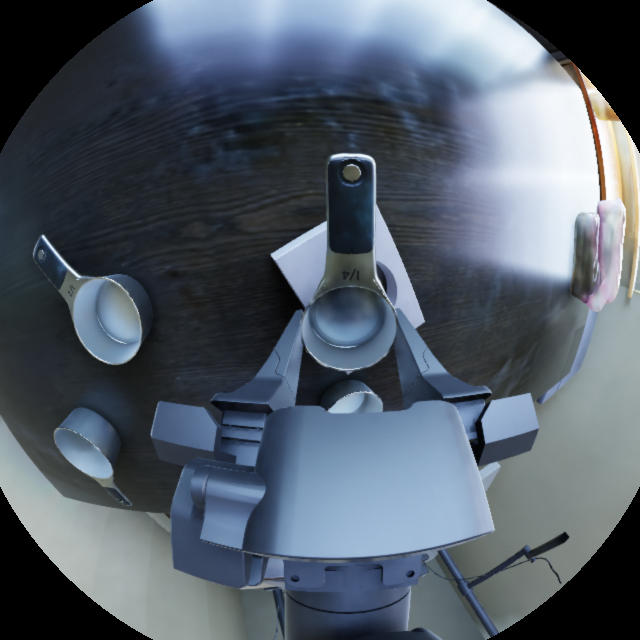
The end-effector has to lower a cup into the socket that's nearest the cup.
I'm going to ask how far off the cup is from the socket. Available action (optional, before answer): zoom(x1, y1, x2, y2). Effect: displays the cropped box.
zoom(240, 190, 460, 410)
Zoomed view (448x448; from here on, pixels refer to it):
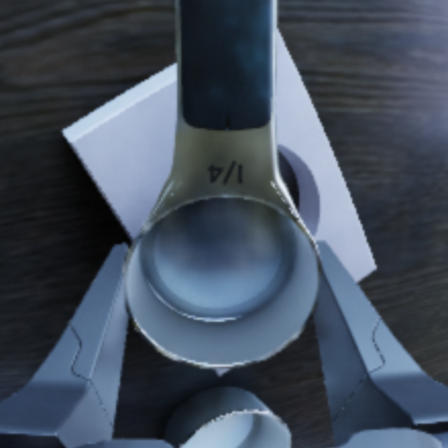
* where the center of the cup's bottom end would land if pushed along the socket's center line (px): (205,239)
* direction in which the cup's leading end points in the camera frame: [0.04, -0.45, 0.89]
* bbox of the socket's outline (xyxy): [178, 140, 319, 290]
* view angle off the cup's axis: 26°
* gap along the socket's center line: 14 mm
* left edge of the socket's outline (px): (177,222)
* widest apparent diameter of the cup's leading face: 159 px
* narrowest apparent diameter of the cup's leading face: 143 px
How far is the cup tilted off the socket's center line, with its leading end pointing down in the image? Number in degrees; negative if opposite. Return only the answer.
-6
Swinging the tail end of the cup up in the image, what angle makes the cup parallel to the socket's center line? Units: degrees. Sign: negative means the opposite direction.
+6
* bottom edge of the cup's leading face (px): (214,319)
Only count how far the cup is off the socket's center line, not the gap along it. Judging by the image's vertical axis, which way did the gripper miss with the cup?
Down
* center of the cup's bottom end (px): (218,251)
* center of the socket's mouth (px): (253,218)
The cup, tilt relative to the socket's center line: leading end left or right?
right
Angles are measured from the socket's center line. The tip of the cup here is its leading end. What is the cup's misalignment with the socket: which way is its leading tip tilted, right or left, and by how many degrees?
Right, 16 degrees
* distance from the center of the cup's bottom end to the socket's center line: 20 mm
